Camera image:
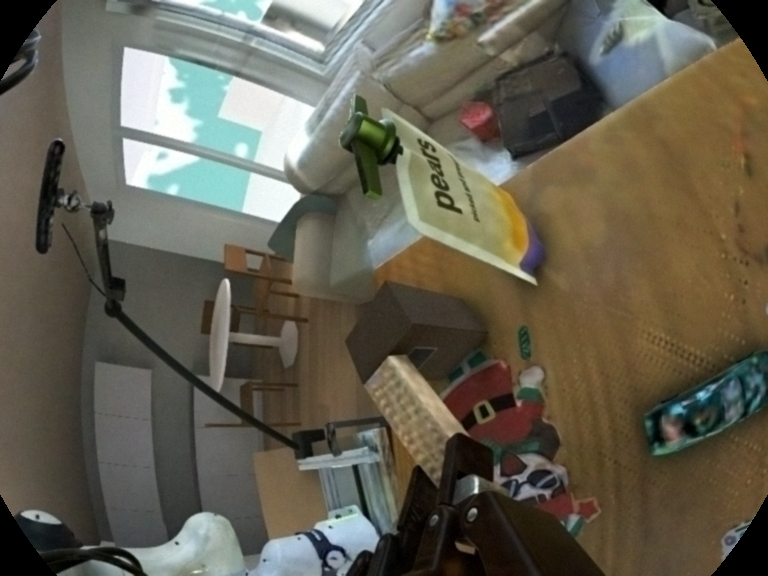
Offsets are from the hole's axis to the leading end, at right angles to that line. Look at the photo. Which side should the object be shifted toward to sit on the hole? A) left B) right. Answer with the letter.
B
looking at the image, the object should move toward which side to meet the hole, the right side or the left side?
the right side
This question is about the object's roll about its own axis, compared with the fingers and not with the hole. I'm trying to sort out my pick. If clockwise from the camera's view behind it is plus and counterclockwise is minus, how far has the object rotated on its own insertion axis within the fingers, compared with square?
6°
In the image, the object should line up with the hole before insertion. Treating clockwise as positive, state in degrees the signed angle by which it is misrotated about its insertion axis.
+5°
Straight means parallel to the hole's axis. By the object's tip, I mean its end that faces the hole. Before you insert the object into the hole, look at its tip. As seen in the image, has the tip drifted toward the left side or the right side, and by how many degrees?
The left side, 9 degrees
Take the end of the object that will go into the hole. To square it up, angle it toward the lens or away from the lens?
Away from the lens
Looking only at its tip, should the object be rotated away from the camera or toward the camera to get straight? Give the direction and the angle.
Away from the camera, 6°
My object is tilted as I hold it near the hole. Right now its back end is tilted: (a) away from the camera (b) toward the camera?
a
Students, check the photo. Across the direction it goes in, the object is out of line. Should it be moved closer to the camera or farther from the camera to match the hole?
Farther
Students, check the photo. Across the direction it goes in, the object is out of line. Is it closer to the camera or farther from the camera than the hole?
Closer
